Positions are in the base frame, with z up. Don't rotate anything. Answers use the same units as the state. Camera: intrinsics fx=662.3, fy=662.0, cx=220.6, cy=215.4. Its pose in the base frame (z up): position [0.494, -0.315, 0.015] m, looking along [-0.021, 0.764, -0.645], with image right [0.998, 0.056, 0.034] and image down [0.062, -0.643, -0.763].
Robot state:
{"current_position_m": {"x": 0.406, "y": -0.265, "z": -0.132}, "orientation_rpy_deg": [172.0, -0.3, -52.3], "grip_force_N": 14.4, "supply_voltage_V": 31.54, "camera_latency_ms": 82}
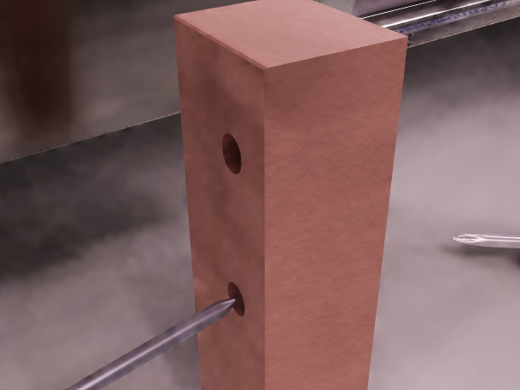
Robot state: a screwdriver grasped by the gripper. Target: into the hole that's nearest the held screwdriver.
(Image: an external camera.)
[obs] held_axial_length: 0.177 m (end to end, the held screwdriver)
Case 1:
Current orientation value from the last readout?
[172.0, -0.3, -52.3]

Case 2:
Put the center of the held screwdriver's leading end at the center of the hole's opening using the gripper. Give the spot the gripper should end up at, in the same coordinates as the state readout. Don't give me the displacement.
{"x": 0.406, "y": -0.261, "z": -0.136}
